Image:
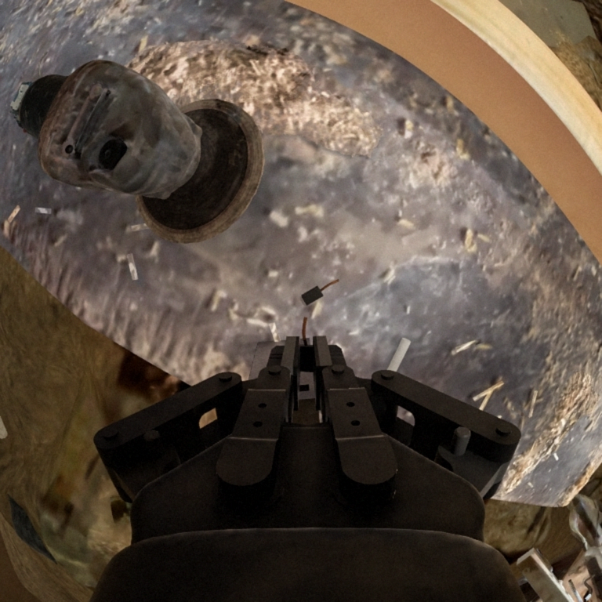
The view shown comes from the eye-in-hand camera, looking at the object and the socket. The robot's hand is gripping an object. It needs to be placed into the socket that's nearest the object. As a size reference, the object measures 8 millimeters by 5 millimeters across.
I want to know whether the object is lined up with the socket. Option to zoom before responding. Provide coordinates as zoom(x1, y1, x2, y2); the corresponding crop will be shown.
zoom(250, 300, 370, 420)
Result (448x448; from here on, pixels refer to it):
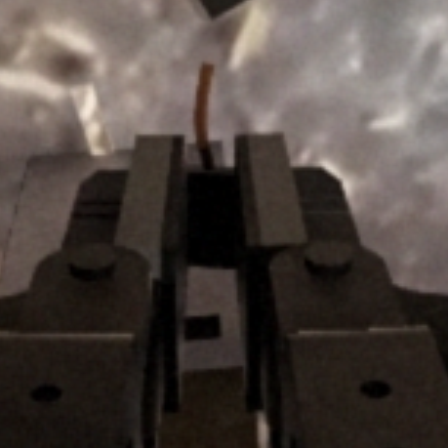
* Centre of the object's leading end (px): (210, 263)
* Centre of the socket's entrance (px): (187, 328)
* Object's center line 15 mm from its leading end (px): (209, 162)
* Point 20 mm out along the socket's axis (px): (175, 208)
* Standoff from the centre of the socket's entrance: 11 mm
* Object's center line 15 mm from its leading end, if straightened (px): (202, 168)
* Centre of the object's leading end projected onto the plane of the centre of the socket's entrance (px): (216, 326)
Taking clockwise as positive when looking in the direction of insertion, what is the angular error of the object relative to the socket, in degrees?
14°
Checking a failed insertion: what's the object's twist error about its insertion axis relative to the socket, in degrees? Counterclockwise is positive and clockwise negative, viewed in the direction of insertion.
-14°
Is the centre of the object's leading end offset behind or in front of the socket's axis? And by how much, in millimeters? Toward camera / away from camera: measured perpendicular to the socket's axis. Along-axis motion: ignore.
0 mm
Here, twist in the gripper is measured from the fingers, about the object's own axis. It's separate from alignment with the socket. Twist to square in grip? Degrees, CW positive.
-12°
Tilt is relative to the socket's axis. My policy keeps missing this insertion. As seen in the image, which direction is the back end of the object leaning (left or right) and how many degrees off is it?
Right, 4 degrees
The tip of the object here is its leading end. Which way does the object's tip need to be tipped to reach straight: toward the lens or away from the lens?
Away from the lens, by 10°.
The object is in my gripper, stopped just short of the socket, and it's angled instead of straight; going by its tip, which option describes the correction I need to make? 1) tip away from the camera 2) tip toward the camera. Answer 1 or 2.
1
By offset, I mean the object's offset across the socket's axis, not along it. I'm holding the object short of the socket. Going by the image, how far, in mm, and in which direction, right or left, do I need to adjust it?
4 mm, left
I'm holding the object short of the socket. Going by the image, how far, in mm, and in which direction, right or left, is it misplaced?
4 mm, right
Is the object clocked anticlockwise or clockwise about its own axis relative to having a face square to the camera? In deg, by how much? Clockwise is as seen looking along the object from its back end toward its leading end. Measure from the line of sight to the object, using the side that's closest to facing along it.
12° clockwise
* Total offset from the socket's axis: 4 mm
